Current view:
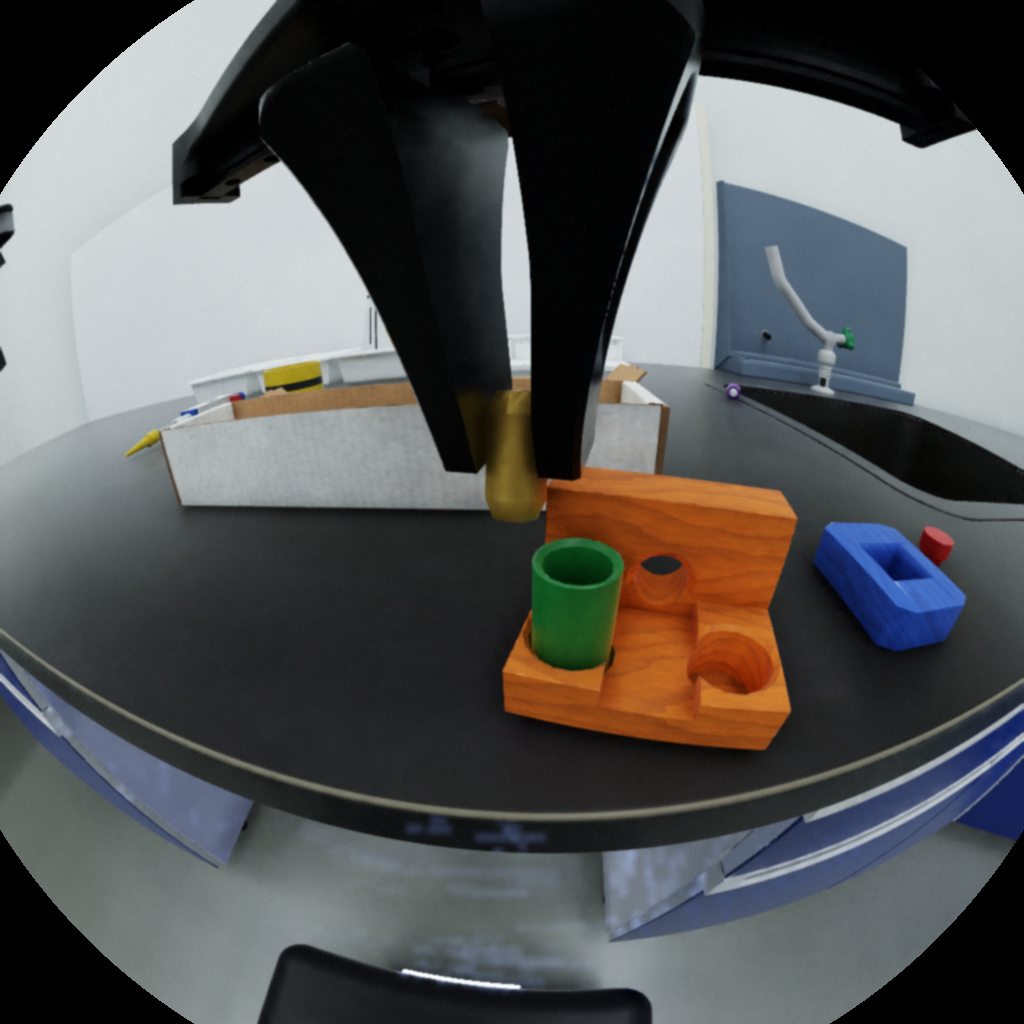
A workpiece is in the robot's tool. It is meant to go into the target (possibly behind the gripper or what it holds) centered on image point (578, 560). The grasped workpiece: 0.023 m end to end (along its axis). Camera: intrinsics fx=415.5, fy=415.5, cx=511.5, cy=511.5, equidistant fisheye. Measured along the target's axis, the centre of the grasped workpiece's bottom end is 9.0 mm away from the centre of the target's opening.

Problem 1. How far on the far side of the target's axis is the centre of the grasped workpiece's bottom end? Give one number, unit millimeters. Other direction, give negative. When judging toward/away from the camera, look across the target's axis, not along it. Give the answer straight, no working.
0.3
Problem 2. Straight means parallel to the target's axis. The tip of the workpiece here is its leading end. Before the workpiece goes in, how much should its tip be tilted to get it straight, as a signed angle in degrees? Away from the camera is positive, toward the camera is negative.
+13°
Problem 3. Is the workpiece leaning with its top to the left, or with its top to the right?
Top to the right
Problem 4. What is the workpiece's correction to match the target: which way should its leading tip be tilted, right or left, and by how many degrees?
Right, 2 degrees
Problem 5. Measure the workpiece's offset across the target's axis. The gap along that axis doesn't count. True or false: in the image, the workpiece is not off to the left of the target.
False
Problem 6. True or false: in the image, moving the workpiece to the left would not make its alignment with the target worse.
False
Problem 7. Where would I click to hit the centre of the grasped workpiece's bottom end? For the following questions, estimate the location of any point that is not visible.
[514, 516]
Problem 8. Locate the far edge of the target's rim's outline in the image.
[576, 540]
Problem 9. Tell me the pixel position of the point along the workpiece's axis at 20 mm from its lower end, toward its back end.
[518, 408]
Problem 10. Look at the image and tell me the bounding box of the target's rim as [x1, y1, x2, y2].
[539, 540, 617, 583]
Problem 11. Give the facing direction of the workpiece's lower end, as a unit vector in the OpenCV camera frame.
[-0.03, 0.97, 0.24]
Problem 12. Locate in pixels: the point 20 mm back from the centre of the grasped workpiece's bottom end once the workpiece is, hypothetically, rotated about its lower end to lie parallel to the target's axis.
[512, 410]
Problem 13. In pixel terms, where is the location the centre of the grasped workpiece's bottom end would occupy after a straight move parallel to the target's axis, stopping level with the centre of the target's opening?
[515, 557]
